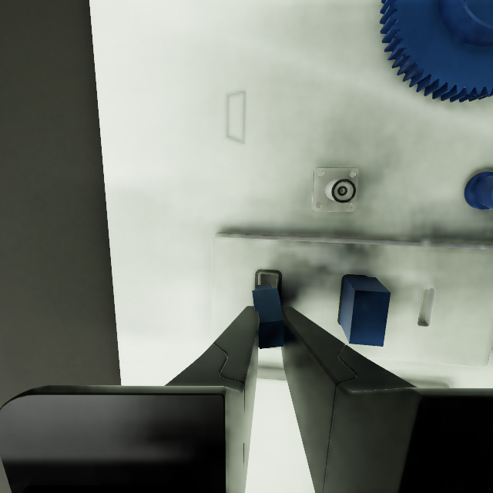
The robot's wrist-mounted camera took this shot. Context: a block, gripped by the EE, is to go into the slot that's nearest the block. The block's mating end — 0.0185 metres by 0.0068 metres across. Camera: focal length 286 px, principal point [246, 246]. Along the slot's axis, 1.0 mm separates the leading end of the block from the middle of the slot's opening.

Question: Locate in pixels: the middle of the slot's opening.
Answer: [267, 295]
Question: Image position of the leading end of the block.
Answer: [265, 304]
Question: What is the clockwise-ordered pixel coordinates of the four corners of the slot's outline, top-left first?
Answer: [259, 273], [277, 274], [275, 317], [258, 316]
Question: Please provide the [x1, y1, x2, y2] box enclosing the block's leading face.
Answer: [255, 283, 275, 325]
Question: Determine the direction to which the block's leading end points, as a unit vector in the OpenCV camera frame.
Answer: [-0.01, -0.20, 0.98]
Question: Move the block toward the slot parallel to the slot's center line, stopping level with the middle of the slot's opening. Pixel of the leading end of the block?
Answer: [265, 303]
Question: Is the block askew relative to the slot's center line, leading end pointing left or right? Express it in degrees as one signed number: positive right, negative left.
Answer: -6.8
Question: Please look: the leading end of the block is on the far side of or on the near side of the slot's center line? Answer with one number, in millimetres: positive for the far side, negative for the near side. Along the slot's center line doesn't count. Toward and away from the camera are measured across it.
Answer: +3.8
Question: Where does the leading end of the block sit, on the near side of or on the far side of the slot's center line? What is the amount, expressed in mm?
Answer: 3.8 mm to the far side
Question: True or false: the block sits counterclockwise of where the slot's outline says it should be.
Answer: True.
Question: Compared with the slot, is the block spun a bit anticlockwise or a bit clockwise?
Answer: anticlockwise
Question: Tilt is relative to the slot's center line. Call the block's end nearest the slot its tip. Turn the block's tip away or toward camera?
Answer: toward
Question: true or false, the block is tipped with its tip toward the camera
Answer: false
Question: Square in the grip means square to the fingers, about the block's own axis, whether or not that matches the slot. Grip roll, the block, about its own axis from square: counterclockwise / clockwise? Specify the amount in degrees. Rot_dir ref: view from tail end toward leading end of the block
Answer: 7.5° counterclockwise
